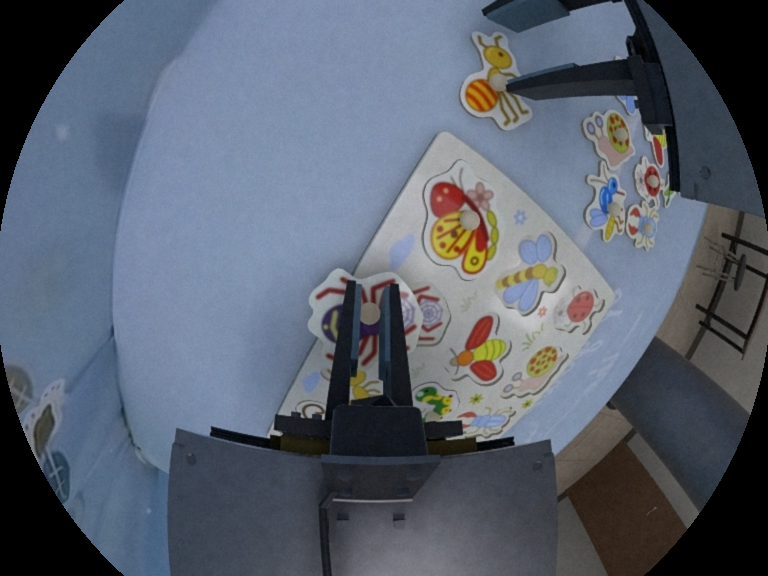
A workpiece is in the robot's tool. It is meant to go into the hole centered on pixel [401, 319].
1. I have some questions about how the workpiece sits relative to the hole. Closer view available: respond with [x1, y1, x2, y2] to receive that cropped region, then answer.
[240, 120, 560, 440]
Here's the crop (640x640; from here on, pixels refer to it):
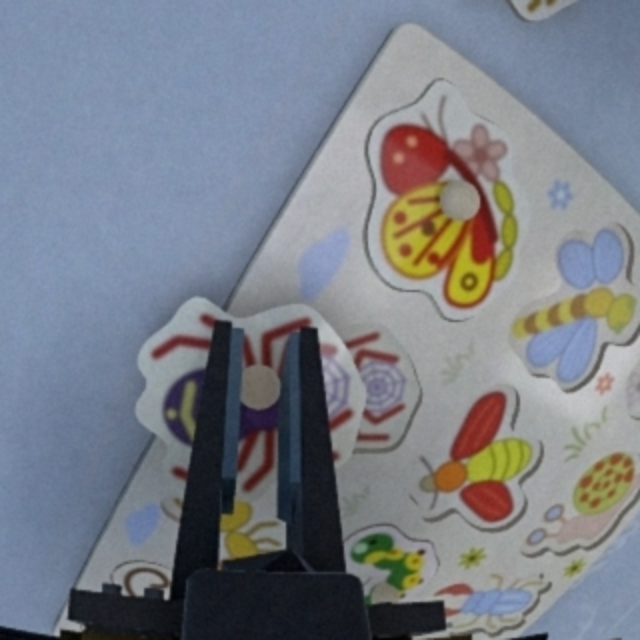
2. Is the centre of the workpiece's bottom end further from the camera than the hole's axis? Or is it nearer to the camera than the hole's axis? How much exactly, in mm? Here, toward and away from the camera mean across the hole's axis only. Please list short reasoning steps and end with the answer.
Leading end at (248, 398), hole at (323, 399)
Gap along the axis ≈ 18.0 mm
Pushed straight in, it lands at (248, 372)
Its miss has a component of 38.9 px nearer to the camera
Scale that way ≈ 2.72 px/mm
Offset = 38.9 / 2.72 = 14.3 mm
Answer: Nearer, 14.3 mm
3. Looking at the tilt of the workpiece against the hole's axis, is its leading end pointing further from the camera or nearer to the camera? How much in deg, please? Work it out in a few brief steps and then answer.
If it were straight, the workpiece would be seen about 28° from end-on
It's seen about 5° from end-on
Its rear end leans 28 - 5 = 23° nearer to the camera, so its leading end points further from the camera
Answer: Further, 23°
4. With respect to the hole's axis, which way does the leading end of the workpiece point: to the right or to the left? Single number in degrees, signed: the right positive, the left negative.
-5
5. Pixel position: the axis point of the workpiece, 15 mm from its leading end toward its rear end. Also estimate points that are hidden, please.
(250, 403)
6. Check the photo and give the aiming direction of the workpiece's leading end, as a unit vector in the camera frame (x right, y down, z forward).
[-0.10, 0.03, 0.99]
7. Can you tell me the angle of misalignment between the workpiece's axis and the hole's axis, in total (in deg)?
23°
